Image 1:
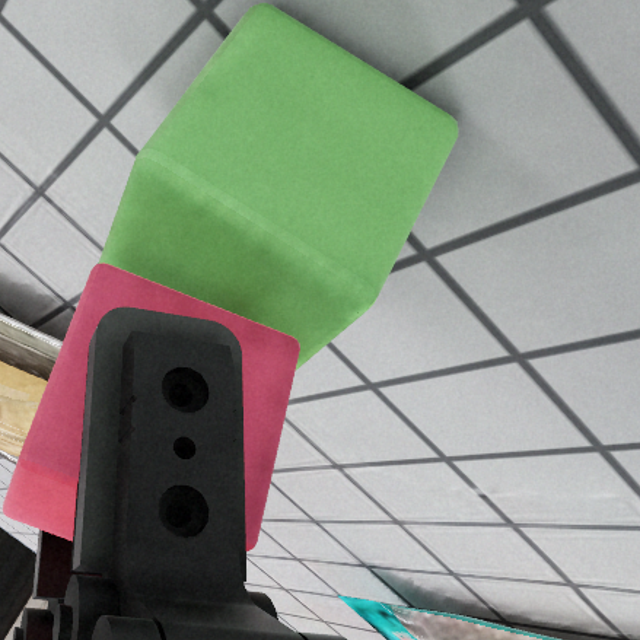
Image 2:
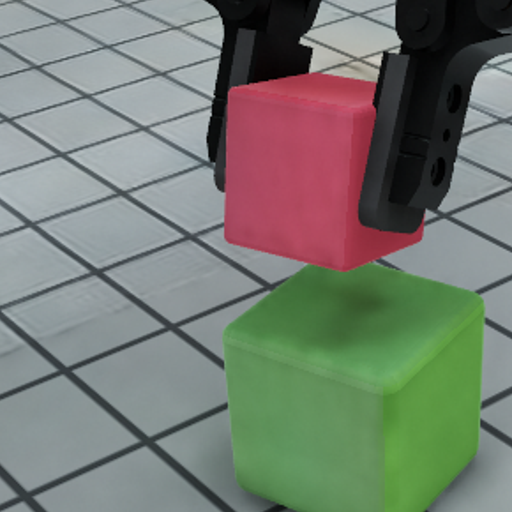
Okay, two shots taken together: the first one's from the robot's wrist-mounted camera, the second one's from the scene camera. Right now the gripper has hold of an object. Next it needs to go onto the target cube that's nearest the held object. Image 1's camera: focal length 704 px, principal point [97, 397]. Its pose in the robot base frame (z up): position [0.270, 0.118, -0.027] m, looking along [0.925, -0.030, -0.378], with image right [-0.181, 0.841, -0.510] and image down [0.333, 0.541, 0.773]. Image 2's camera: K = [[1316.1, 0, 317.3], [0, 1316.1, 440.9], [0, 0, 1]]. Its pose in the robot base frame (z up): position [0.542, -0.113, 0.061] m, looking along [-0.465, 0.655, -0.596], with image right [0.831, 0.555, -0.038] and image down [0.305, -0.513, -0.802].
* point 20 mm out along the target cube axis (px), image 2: [352, 235]
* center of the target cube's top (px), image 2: [354, 308]
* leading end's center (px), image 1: [170, 344]
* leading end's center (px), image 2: [324, 243]
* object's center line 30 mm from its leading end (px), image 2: [332, 117]
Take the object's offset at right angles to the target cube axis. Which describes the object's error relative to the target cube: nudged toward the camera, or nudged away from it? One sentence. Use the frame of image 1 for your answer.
It's nudged toward the camera.
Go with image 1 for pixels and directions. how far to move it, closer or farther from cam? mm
farther, 7.2 mm
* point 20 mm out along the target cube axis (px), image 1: [158, 376]
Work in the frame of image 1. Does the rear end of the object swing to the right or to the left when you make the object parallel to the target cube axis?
left
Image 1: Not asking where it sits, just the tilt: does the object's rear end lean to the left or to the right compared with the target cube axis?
right
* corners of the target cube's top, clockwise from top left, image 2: [220, 326], [325, 246], [485, 291], [388, 381]
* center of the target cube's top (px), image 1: [205, 300]
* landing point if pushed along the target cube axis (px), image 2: [326, 303]
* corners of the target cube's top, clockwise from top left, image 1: [135, 162], [368, 309], [257, 402], [88, 293]
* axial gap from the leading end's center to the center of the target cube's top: 16.8 mm
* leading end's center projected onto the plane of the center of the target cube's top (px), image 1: [211, 278]
